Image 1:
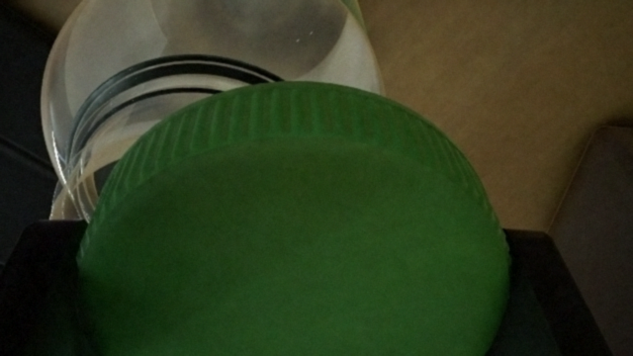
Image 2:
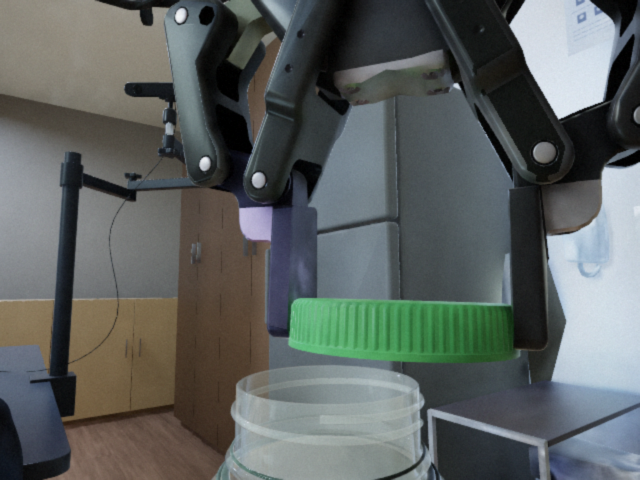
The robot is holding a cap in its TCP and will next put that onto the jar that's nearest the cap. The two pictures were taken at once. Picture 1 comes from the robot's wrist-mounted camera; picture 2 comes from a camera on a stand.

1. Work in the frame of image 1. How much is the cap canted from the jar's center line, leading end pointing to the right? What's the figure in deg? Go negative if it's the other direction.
-1
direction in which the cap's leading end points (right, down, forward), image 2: [-0.03, 0.99, -0.14]
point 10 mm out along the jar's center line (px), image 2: [327, 342]
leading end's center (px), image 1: [295, 262]
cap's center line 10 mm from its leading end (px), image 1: [297, 312]
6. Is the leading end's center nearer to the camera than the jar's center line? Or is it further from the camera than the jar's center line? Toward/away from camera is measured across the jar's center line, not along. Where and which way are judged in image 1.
nearer
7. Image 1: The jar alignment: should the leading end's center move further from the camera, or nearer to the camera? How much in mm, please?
10 mm further
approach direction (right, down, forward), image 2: [0.00, 0.99, -0.12]
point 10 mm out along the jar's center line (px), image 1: [182, 304]
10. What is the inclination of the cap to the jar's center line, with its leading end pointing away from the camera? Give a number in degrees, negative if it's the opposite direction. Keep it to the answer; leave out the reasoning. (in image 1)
2
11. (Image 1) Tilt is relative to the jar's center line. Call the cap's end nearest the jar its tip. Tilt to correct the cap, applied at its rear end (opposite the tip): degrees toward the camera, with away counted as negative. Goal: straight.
-2°
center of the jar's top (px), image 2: [327, 380]
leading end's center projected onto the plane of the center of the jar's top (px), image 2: [399, 379]
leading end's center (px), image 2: [398, 346]
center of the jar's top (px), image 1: [192, 260]
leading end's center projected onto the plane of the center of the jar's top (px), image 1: [295, 225]
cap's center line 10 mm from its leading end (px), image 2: [398, 309]
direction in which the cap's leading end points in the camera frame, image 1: [-0.05, -0.55, 0.83]
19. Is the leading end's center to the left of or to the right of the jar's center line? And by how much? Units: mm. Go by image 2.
19 mm right
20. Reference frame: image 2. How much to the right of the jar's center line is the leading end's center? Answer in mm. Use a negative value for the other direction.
19
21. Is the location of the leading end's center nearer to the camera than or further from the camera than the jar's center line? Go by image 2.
further
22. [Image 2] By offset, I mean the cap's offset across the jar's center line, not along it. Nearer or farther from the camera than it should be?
farther
